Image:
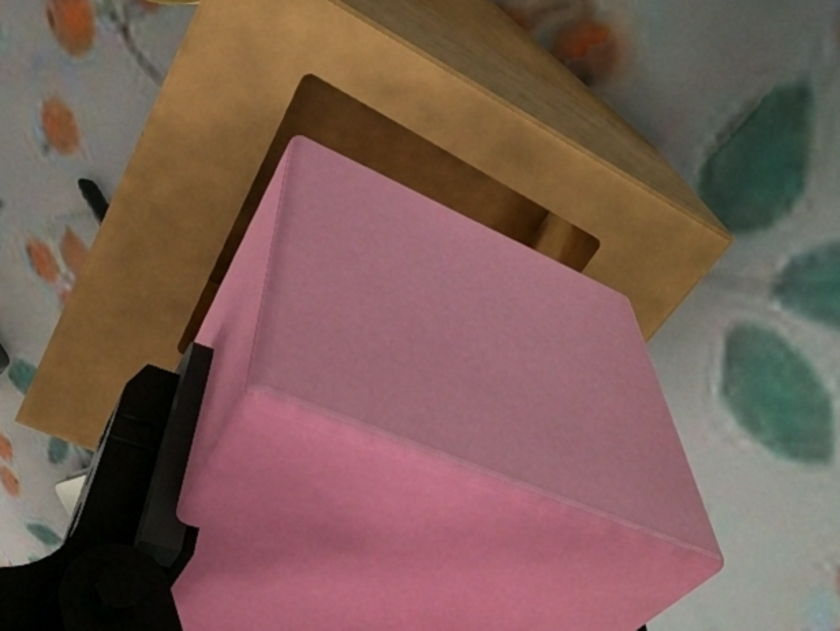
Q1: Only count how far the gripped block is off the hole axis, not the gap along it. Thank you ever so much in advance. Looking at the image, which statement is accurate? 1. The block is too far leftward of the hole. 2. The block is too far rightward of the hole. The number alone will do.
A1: 2

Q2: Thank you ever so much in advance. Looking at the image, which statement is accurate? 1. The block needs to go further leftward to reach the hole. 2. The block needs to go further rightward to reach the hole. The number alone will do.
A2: 1

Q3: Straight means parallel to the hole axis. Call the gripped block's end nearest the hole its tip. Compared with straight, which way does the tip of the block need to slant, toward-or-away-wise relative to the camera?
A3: Away from the camera

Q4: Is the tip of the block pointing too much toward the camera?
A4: Yes
